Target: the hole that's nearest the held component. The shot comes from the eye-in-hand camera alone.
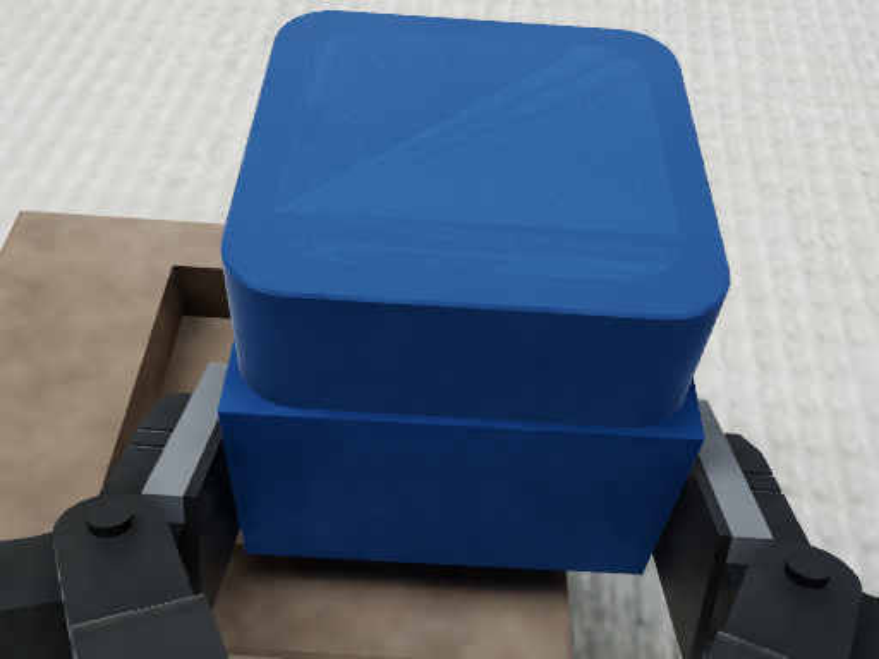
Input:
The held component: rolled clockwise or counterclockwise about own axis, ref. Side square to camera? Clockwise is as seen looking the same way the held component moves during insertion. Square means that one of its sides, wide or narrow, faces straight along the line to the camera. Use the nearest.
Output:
Counterclockwise
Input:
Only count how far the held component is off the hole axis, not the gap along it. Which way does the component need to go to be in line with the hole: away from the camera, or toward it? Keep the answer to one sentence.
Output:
It needs to go away from the camera.
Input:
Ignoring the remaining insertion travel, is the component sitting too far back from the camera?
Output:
No.
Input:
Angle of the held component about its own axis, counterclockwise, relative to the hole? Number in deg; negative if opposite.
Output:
0
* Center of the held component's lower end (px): [450, 404]
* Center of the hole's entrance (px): [304, 394]
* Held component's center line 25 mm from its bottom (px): [460, 309]
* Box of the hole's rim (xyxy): [86, 265, 474, 557]
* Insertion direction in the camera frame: [-0.06, 0.66, 0.75]
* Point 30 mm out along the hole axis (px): [295, 283]
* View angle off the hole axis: 38°
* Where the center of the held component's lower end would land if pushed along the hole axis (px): [447, 430]
